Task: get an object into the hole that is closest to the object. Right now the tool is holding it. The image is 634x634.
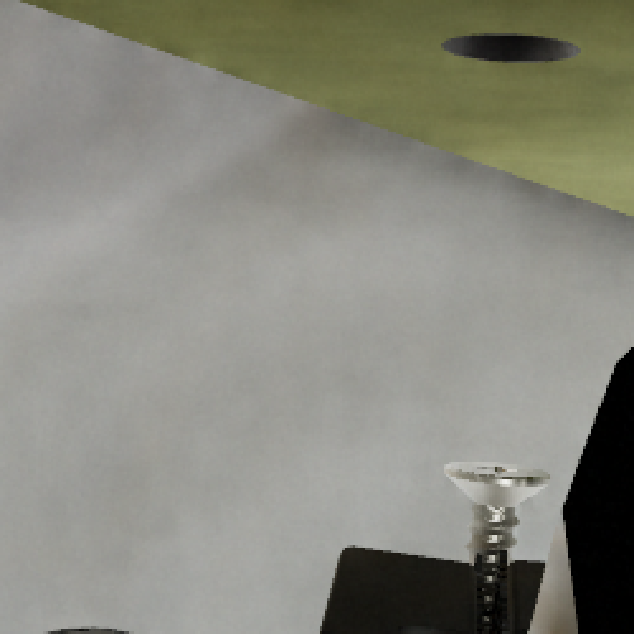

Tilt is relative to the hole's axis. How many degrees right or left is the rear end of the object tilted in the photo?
4° left.
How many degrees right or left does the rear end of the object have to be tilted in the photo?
4° right.
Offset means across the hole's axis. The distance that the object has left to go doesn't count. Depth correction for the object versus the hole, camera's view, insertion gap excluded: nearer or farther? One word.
nearer
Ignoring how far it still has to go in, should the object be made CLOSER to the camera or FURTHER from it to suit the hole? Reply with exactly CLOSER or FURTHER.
CLOSER
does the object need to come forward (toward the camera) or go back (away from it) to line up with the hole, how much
forward, 2.2 mm
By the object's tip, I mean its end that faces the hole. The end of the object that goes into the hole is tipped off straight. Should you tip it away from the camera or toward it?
away
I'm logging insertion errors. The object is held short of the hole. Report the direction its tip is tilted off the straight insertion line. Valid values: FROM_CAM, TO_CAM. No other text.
TO_CAM
